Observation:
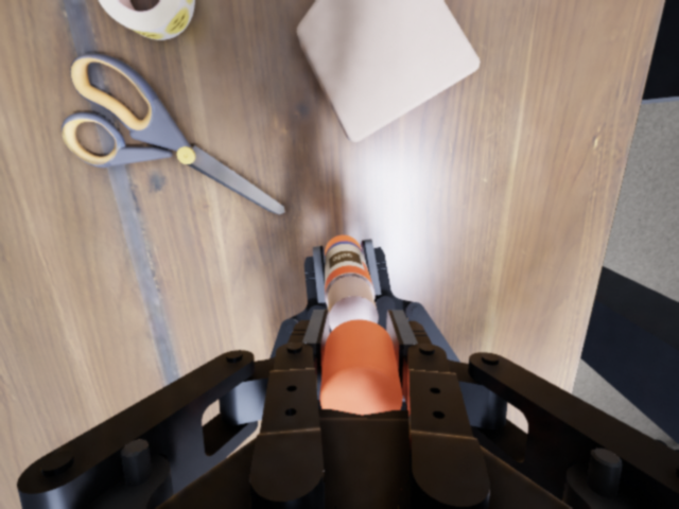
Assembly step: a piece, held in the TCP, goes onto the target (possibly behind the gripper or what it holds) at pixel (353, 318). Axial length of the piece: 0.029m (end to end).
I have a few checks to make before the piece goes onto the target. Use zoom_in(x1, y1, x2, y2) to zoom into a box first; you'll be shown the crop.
zoom_in(260, 250, 460, 450)
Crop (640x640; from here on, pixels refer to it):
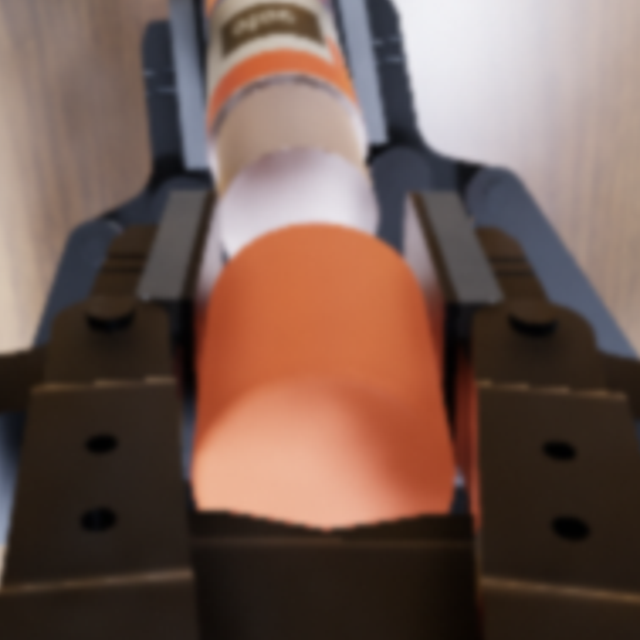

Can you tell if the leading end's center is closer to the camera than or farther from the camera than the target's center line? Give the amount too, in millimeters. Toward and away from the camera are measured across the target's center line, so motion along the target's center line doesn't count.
closer, 2 mm

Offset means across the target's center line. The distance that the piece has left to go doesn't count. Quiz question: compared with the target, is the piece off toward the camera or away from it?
Toward it

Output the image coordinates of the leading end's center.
[316, 318]

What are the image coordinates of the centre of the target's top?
[298, 220]

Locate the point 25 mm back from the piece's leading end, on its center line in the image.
[322, 460]

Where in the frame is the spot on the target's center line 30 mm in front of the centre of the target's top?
[317, 344]

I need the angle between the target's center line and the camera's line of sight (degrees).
30 deg

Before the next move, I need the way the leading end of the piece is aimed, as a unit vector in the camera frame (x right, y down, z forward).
[0.03, -0.32, 0.95]

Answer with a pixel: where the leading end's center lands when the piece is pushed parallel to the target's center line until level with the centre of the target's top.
[298, 207]

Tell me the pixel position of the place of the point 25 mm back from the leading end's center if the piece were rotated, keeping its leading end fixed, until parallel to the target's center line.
[339, 461]
